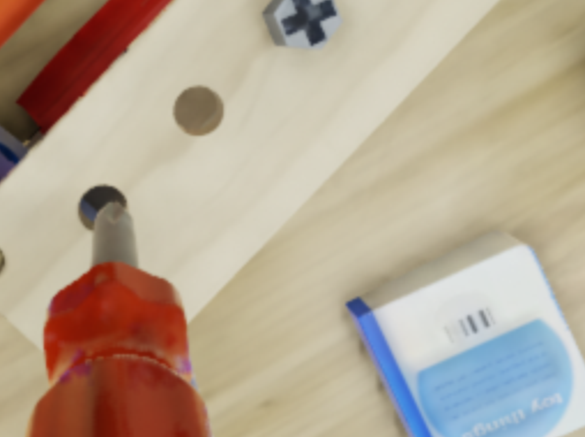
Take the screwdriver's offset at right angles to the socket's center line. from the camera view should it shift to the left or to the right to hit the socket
to the left
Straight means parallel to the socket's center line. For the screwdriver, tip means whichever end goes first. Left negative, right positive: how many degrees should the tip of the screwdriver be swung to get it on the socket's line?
-2°
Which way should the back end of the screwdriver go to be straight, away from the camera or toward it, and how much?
Toward the camera, 4 degrees.
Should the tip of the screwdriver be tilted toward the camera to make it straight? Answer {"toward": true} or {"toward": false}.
{"toward": false}
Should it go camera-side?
No.
